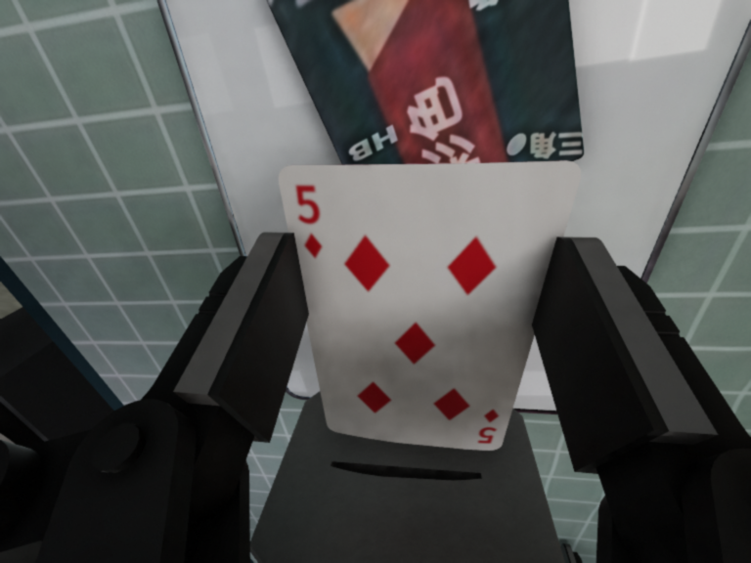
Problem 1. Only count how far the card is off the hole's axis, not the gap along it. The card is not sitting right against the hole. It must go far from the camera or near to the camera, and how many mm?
Far from the camera, by 5 mm.

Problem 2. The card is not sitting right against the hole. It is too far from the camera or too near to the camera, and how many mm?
Too near to the camera, by 5 mm.

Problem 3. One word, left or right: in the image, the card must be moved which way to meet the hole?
left

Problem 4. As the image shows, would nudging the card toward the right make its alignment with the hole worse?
Yes

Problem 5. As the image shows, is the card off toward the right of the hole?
Yes

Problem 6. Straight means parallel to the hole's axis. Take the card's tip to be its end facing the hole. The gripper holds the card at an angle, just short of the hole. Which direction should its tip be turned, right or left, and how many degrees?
Right, 3 degrees
